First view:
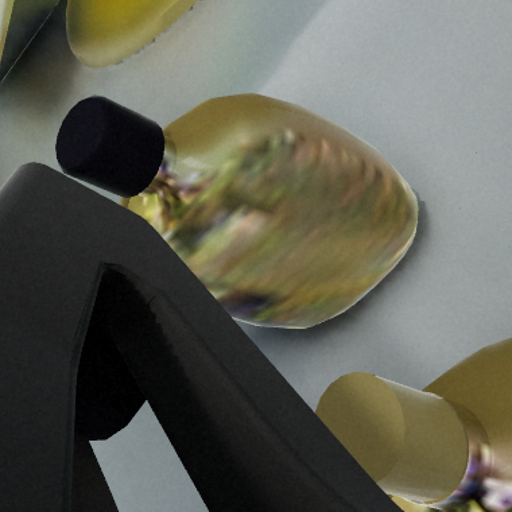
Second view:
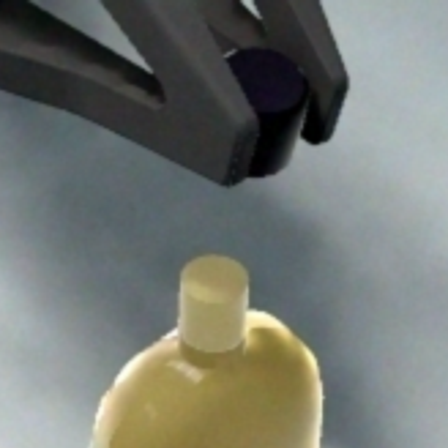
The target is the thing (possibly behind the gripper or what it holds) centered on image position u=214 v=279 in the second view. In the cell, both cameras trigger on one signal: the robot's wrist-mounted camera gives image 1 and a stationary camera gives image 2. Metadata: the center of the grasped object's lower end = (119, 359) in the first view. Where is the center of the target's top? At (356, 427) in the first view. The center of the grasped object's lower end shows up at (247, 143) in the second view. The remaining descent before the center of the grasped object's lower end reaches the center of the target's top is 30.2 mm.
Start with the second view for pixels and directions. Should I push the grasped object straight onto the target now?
No. Tilt the grasped object's back end 6° to the left and 7° further from the camera, pivoting on its leading end. Move the grasped object 3.9 mm to the left. Then slide it straight on.
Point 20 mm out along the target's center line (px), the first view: (226, 389)
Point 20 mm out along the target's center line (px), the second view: (219, 188)
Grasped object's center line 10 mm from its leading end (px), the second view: (257, 98)
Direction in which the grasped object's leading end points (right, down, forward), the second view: [-0.18, 0.51, 0.84]
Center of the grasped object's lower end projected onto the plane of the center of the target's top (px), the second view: (238, 282)
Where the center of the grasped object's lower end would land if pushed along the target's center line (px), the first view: (327, 419)
